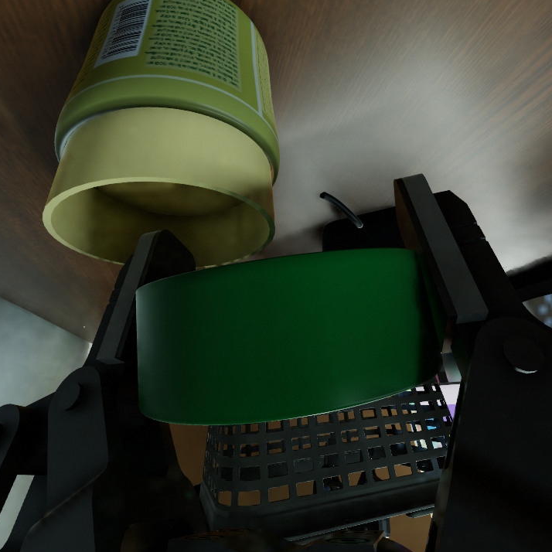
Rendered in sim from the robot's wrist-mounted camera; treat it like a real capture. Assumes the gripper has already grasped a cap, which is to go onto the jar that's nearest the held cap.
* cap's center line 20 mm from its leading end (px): (290, 362)
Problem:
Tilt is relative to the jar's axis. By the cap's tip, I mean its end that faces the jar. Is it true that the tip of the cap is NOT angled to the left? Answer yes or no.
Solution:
no
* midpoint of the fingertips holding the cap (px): (280, 222)
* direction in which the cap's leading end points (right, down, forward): [-0.13, -0.93, 0.33]
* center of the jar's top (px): (169, 236)
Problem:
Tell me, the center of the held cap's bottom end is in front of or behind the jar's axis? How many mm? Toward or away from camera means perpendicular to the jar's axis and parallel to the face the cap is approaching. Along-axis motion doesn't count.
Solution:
in front, 8 mm
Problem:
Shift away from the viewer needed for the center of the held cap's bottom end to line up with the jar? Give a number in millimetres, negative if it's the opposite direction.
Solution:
8
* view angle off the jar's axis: 67°
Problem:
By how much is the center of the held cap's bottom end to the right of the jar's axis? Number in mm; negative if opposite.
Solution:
30
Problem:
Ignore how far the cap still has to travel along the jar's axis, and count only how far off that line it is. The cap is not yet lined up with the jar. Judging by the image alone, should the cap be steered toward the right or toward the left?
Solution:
Toward the left
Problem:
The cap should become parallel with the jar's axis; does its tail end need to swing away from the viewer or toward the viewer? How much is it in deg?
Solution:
toward, 10°
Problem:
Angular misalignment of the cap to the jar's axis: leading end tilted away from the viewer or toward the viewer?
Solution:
toward
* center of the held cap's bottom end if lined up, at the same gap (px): (164, 289)
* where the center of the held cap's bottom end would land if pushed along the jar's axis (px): (275, 223)
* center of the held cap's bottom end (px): (279, 277)
